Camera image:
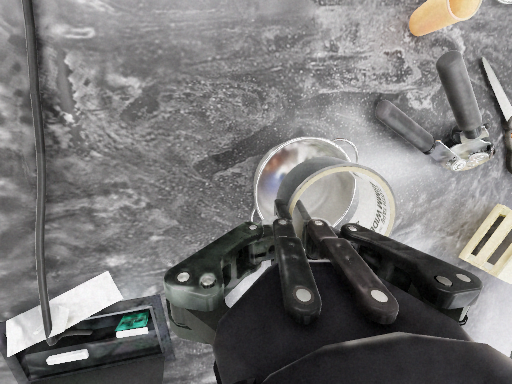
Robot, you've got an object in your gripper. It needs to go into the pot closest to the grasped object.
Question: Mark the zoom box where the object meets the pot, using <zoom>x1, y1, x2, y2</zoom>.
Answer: <zoom>200, 80, 370, 250</zoom>
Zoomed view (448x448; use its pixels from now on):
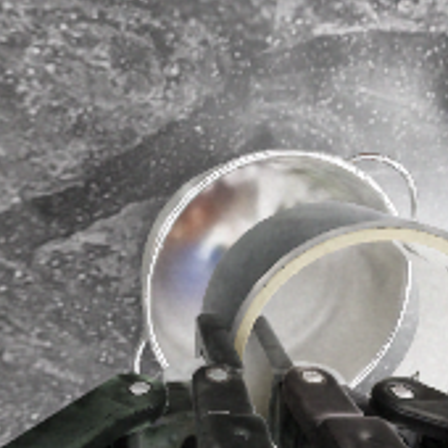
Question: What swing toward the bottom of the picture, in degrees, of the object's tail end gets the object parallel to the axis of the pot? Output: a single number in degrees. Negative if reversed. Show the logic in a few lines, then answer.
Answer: Leading end at [317, 319]
30 mm back along its center line: [347, 348]
If it were straight, that would be at [358, 347]
The difference has a component of 0.7 px toward the bottom of the picture
At about 2.93 px/mm, that's 0.7 / 2.93 = 0.2 mm
Its tail end leans asin(0.2 / 30) = 0° that way
Answer: 0
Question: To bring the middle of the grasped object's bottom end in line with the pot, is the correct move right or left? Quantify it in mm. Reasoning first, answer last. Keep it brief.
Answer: Leading end at [317, 319], pot at [282, 294]
Gap along the axis ≈ 36.4 mm
Pushed straight in, it lands at [280, 293]
Its miss has a component of 1.8 px left
Scale that way ≈ 2.19 px/mm
Offset = 1.8 / 2.19 = 0.8 mm
Answer: 0.8 mm right
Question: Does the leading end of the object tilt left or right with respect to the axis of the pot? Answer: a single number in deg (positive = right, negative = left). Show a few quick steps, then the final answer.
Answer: Leading end at [317, 319]
30 mm back along its center line: [347, 348]
If it were straight, that would be at [358, 347]
The difference has a component of 10.7 px left
At about 2.91 px/mm, that's 10.7 / 2.91 = 3.7 mm
Its tail end leans asin(3.7 / 30) = 7° that way, so its leading end points right
Answer: +7
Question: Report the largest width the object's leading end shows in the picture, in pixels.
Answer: 240
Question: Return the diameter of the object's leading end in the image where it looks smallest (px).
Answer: 215
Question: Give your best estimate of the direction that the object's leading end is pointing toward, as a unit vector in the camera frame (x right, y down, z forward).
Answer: [-0.03, -0.27, 0.96]
